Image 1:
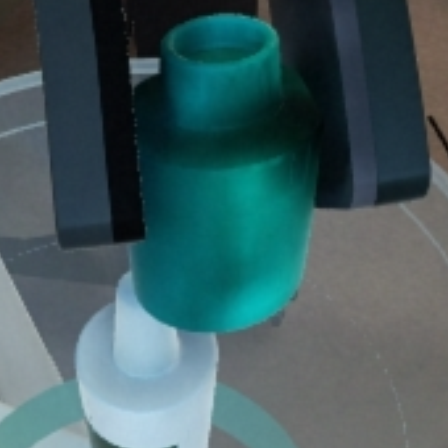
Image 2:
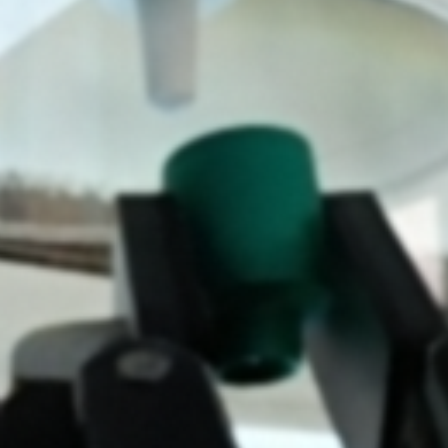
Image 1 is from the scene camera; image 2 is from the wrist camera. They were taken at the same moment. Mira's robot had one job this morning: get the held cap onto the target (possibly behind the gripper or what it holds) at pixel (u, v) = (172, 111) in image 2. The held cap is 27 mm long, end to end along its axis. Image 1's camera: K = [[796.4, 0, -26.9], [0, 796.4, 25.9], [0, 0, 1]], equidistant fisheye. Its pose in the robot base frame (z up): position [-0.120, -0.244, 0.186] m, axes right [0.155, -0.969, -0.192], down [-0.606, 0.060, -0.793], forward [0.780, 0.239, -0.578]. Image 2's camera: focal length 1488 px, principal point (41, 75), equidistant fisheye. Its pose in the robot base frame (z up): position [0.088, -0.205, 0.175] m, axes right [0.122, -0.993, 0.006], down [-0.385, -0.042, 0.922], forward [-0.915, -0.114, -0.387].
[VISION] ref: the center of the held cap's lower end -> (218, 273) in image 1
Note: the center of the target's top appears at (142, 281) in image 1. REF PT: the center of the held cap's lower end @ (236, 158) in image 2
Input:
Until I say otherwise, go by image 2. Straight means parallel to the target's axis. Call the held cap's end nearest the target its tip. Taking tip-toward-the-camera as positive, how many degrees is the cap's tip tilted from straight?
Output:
-10.4 degrees

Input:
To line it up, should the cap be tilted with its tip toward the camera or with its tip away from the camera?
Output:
Tilt it 10.4° with its tip toward the camera.

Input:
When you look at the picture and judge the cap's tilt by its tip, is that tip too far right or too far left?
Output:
The tip is too far left.

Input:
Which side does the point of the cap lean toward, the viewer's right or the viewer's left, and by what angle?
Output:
The viewer's left, 2.2°

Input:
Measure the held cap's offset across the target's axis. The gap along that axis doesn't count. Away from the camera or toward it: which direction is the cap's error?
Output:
Away from the camera.

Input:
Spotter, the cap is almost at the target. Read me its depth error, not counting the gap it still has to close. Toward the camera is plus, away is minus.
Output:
-4.4 mm
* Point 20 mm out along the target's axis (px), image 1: (133, 157)
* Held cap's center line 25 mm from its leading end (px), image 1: (219, 61)
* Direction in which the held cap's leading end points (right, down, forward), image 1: [0.17, 0.89, 0.42]
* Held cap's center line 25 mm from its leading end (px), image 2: (255, 354)
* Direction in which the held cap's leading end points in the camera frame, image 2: [-0.02, -0.84, 0.55]
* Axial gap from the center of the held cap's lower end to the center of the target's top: 4.6 mm
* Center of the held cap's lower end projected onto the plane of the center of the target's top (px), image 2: (234, 121)
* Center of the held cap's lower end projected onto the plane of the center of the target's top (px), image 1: (217, 298)
